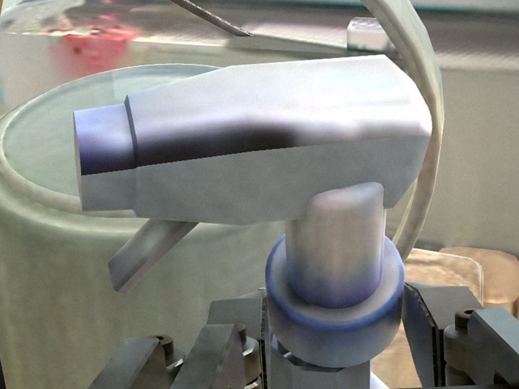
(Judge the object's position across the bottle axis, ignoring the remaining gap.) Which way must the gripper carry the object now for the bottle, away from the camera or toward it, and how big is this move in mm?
Toward the camera, 2 mm.

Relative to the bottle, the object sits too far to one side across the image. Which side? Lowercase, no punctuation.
right

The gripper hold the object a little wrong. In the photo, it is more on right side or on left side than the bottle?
Right side

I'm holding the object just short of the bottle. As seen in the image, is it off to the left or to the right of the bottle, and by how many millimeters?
To the right, 4 mm

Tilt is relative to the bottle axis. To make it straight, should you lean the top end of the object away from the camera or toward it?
away

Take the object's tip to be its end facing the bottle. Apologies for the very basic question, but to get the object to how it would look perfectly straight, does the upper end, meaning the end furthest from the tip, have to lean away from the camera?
Yes
